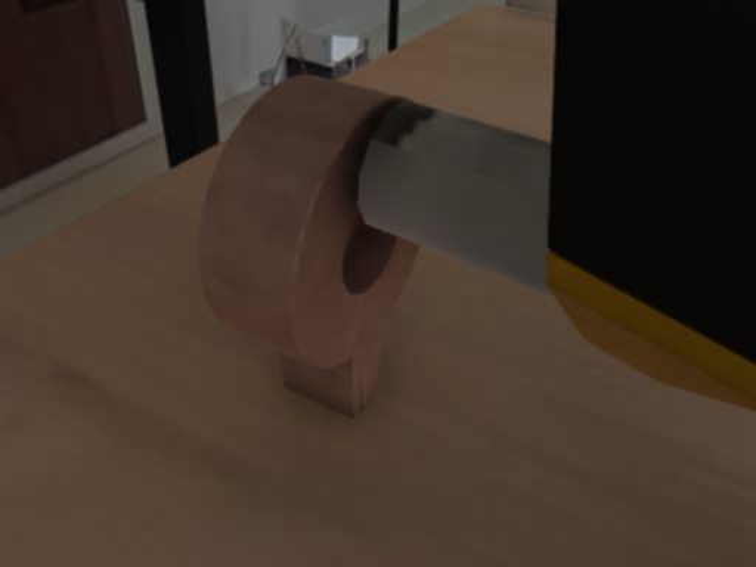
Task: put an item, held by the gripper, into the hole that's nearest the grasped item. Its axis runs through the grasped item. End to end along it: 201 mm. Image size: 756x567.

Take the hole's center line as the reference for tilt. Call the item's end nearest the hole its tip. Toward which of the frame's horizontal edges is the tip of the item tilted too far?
Toward the top edge
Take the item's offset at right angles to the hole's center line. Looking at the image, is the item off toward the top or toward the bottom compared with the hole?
It's off toward the top of the image.
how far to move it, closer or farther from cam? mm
farther, 12.0 mm
